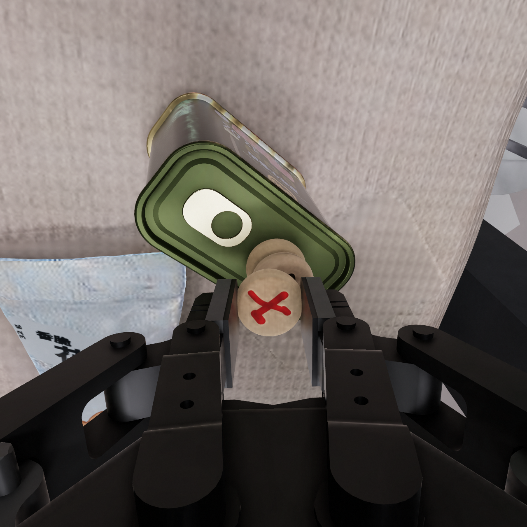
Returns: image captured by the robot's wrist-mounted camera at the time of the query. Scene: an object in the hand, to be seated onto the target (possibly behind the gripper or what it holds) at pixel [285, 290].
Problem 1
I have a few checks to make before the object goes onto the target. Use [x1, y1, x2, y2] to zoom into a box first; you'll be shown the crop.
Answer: [180, 160, 370, 350]
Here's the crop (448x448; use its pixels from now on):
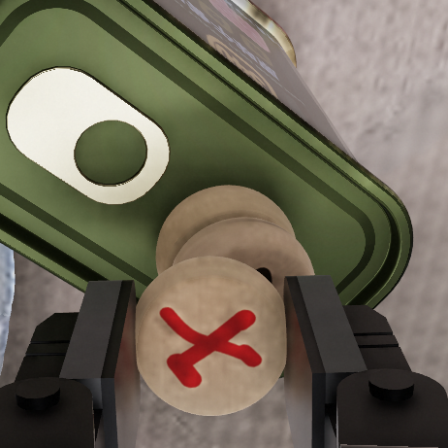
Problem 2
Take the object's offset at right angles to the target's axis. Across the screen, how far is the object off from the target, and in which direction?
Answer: 6.7 mm to the left
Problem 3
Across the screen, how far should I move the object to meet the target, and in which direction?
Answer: 6.7 mm to the right
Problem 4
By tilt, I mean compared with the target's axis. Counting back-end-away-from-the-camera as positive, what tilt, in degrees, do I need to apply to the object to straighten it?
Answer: 17 degrees
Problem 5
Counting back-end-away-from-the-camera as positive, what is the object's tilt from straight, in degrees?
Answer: -17 degrees
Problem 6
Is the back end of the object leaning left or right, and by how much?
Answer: Left, 5°
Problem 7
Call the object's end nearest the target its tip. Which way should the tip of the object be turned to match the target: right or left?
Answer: Left
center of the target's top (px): (248, 306)
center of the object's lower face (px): (210, 323)
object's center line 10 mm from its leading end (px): (211, 348)
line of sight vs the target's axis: 37 degrees
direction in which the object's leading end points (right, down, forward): [0.00, -0.29, 0.96]
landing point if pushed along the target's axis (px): (206, 311)
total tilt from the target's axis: 18 degrees
